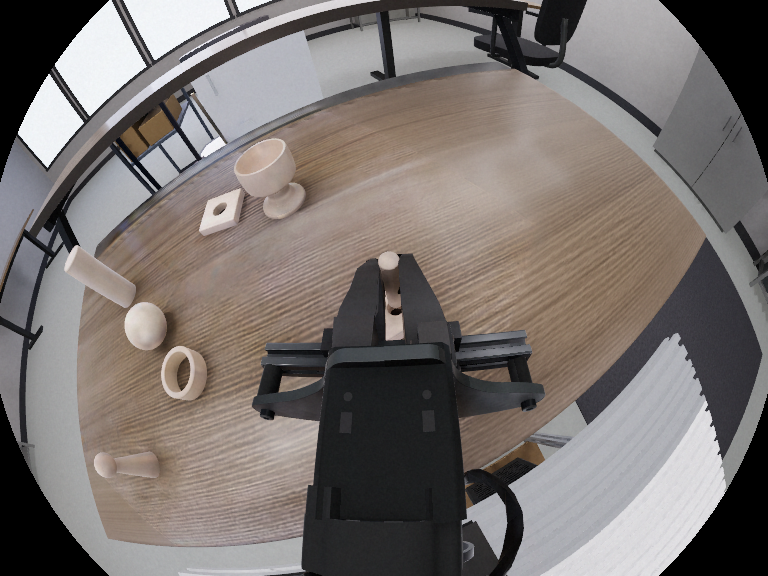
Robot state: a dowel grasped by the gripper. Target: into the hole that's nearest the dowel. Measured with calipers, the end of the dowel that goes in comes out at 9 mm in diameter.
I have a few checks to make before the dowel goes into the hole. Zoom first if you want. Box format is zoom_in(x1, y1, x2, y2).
zoom_in(350, 260, 450, 360)
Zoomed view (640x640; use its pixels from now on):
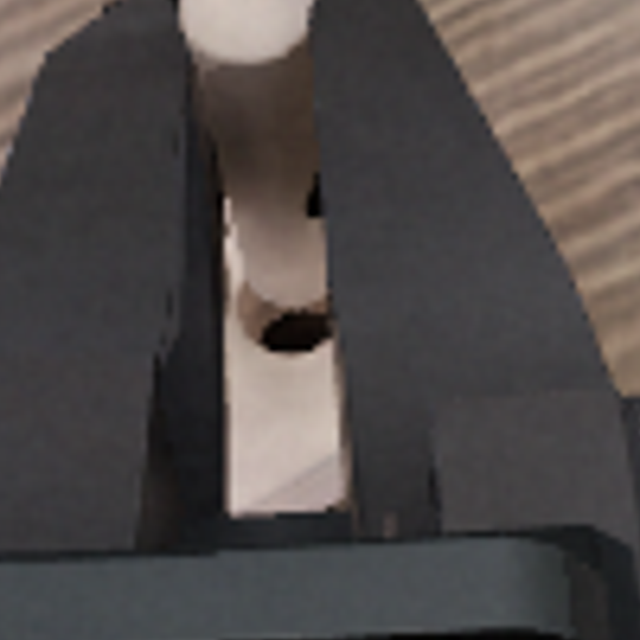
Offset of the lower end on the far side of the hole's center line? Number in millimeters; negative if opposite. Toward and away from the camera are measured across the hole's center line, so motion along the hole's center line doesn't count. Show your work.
Lower end at (292, 261), hole at (291, 301)
Gap along the axis ≈ 3.9 mm
Pushed straight in, it lands at (295, 277)
Its miss has a component of 23.0 px further from the camera
Scale that way ≈ 10.11 px/mm
Offset = 23.0 / 10.11 = 2.3 mm
=> 2.3
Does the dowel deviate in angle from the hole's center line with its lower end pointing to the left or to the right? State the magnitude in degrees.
0°
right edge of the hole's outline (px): (344, 290)
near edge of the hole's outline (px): (301, 352)
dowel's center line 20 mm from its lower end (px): (275, 174)
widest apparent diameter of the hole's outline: 109 px
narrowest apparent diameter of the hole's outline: 101 px
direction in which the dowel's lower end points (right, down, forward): [0.10, 0.39, 0.92]
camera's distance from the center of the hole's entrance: 16.1 cm
